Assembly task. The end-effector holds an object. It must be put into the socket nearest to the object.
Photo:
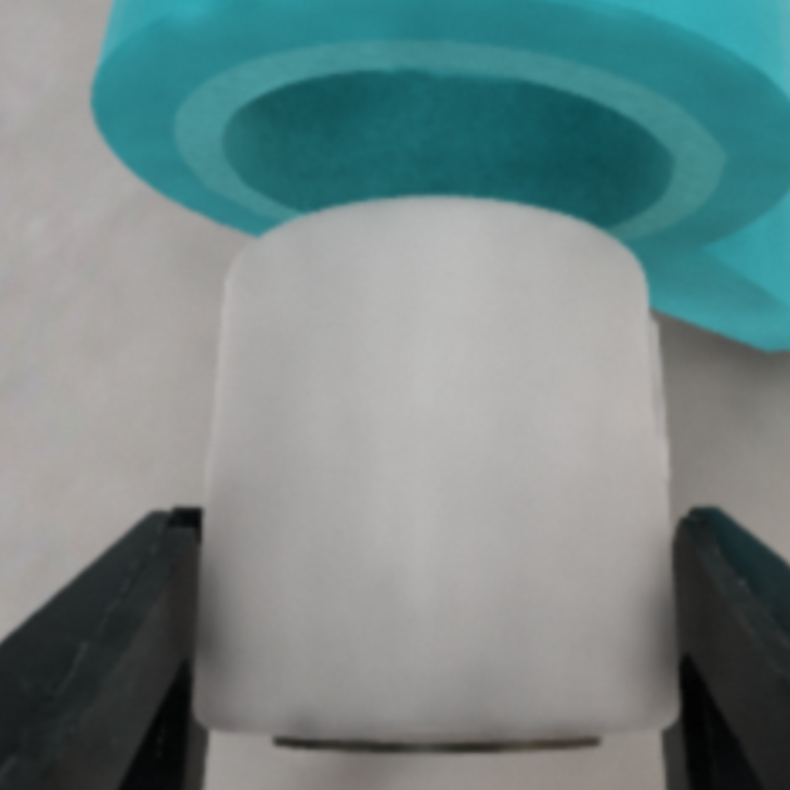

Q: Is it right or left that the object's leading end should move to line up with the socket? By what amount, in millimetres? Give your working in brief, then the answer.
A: Leading end at [436, 290], socket at [445, 173]
Gap along the axis ≈ 11.6 mm
Pushed straight in, it lands at [444, 182]
Its miss has a component of 0.2 px left
Scale that way ≈ 9.81 px/mm
Offset = 0.2 / 9.81 = 0.0 mm
Answer: 0.0 mm

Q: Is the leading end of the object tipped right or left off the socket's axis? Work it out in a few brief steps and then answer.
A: Leading end at [436, 290]
30 mm back along its center line: [436, 593]
If it were straight, that would be at [412, 595]
The difference has a component of 23.1 px right
At about 10.97 px/mm, that's 23.1 / 10.97 = 2.1 mm
Its back end leans asin(2.1 / 30) = 4° that way, so its leading end points left
Answer: Left

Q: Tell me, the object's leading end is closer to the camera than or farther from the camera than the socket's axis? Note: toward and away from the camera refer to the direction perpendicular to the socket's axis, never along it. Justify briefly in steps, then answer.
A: Leading end at [436, 290], socket at [445, 173]
Gap along the axis ≈ 11.6 mm
Pushed straight in, it lands at [444, 182]
Its miss has a component of 9.0 px farther from the camera
Scale that way ≈ 3.59 px/mm
Offset = 9.0 / 3.59 = 2.5 mm
Answer: Farther

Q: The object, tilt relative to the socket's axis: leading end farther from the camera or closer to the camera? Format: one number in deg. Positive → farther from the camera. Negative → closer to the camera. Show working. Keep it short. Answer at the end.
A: If it were straight, the object would be seen about 75° from end-on
It's seen about 67° from end-on
Its back end leans 75 - 67 = 8° closer to the camera, so its leading end points farther from the camera
Answer: 8

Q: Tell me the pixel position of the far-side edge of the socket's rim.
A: [440, 243]

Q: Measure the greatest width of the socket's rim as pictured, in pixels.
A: 453 px

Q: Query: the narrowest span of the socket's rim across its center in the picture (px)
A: 173 px

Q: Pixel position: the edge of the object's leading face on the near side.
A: [441, 190]

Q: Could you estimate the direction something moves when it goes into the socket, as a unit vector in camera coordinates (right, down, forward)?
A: [0.07, -0.91, 0.40]

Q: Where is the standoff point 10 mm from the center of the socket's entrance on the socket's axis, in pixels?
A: [438, 268]

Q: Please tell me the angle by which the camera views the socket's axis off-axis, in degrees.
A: 68°
